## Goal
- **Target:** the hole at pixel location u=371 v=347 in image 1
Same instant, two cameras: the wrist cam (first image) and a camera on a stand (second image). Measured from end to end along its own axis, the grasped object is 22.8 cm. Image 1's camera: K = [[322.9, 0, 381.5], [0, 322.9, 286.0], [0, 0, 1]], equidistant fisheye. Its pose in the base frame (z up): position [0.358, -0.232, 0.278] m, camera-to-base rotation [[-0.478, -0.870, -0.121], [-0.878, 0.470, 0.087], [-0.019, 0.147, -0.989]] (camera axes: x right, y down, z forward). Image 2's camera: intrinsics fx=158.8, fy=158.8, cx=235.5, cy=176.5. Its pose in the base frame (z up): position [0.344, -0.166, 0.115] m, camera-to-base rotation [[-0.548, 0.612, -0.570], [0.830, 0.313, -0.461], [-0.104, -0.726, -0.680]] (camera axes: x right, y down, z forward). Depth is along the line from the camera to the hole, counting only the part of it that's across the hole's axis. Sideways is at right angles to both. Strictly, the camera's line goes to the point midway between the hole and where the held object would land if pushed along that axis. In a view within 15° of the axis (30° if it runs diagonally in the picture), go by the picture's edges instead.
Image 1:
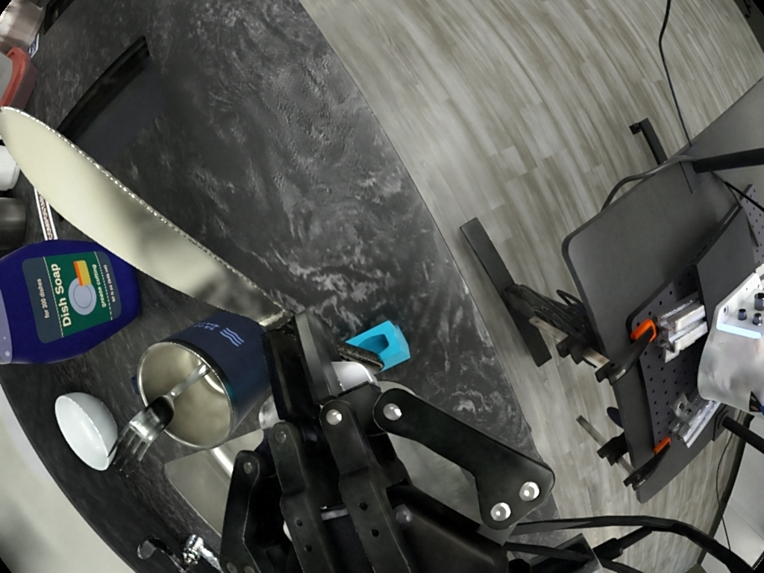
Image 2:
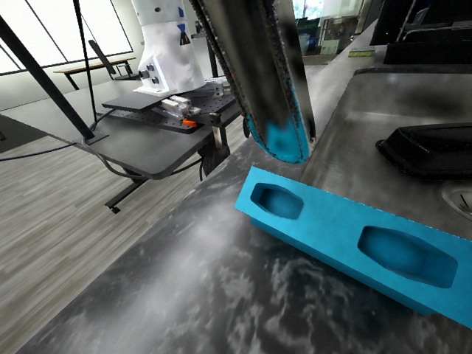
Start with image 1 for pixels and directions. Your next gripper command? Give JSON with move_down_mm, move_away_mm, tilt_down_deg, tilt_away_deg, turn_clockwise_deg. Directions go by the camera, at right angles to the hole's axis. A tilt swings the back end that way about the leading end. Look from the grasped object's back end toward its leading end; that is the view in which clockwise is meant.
{"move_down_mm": -12.4, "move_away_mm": 16.0, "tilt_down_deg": 0, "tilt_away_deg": -3, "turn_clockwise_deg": 0}
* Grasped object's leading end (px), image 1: [375, 369]
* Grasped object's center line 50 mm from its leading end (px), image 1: [344, 353]
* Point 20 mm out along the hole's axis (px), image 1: [362, 341]
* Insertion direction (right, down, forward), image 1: [0.29, 0.38, 0.88]
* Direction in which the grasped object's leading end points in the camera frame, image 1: [0.33, 0.40, 0.86]
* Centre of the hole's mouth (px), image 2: [275, 199]
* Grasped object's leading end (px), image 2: [288, 155]
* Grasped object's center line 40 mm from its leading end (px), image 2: [270, 100]
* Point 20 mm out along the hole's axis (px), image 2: [266, 194]
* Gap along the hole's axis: 12.2 mm
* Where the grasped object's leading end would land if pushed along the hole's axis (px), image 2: [290, 164]
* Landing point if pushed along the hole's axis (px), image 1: [380, 371]
